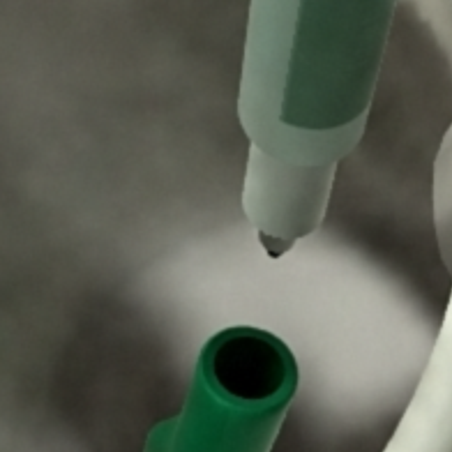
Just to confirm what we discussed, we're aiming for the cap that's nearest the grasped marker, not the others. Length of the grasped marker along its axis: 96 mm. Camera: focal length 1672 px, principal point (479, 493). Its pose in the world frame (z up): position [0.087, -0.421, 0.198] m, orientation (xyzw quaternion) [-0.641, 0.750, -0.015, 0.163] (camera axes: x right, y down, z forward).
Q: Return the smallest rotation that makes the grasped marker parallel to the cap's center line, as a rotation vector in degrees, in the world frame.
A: [5, 3, 1]
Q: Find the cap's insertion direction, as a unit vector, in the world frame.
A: [-0.14, 0.52, -0.84]
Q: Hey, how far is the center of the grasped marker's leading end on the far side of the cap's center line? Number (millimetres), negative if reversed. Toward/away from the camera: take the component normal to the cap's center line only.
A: -1.1
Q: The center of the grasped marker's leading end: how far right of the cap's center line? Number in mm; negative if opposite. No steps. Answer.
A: -1.3
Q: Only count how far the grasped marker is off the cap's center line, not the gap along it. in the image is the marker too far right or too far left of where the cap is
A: too far left
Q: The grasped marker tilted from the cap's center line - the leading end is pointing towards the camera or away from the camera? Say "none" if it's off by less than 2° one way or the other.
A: away
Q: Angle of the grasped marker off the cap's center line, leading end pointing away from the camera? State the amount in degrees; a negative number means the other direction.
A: 4
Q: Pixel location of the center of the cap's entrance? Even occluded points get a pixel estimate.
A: (249, 367)
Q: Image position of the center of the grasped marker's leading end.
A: (273, 254)
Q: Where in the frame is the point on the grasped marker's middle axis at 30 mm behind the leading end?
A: (316, 43)
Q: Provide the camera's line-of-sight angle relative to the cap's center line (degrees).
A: 31°
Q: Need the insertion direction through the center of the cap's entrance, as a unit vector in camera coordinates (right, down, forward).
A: [-0.29, 0.43, 0.86]
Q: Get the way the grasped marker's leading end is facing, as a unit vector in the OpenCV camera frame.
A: [-0.21, 0.38, 0.90]
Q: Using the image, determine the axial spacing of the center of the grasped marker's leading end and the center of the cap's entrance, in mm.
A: 21.4 mm
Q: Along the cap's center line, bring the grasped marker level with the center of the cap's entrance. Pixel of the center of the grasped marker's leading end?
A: (233, 372)
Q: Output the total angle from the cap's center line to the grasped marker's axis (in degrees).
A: 6°
